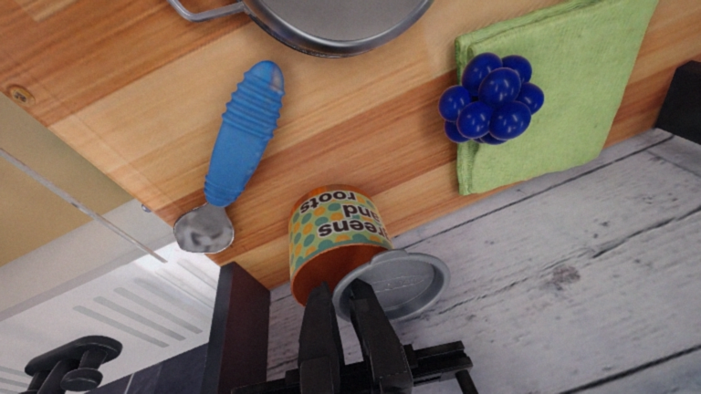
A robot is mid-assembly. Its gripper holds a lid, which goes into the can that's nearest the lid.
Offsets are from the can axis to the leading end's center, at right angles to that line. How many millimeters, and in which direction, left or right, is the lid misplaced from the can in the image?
21.6 mm, right

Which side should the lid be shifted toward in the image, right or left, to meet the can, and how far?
Left, 21.6 mm
